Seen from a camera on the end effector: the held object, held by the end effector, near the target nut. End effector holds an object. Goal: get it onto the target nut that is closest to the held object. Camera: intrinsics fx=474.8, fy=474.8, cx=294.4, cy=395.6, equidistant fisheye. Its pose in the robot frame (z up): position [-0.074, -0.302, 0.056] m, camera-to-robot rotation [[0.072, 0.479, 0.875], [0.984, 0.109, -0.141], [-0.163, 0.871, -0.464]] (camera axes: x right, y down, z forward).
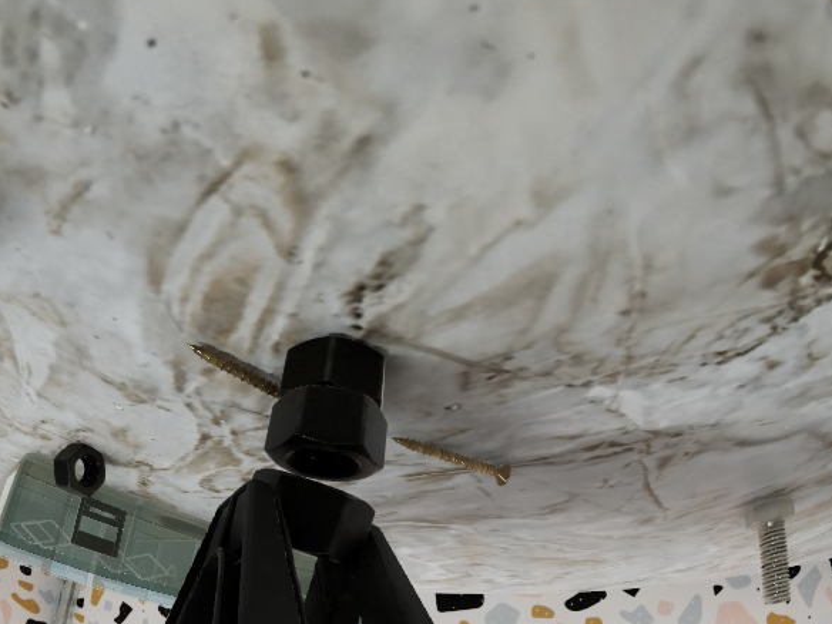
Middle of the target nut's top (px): [323, 464]
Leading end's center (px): [316, 486]
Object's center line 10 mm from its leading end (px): [298, 536]
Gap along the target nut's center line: 5.0 mm
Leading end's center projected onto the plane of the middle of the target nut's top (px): [320, 461]

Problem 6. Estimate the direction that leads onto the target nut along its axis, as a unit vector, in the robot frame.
[0.00, 0.00, -1.00]

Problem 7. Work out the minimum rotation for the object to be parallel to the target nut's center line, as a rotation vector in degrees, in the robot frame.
[-11, -11, 0]

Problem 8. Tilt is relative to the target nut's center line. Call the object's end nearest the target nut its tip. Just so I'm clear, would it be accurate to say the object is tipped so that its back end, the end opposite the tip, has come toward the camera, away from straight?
No

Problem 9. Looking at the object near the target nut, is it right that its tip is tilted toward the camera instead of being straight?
Yes

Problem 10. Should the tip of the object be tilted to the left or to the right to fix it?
The tip should be tilted to the left.

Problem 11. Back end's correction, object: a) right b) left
a

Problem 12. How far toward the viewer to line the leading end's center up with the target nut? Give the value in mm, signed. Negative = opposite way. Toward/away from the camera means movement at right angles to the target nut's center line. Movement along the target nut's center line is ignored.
-1.6

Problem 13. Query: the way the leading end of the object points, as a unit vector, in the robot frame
[-0.19, 0.20, -0.96]
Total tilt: 16°
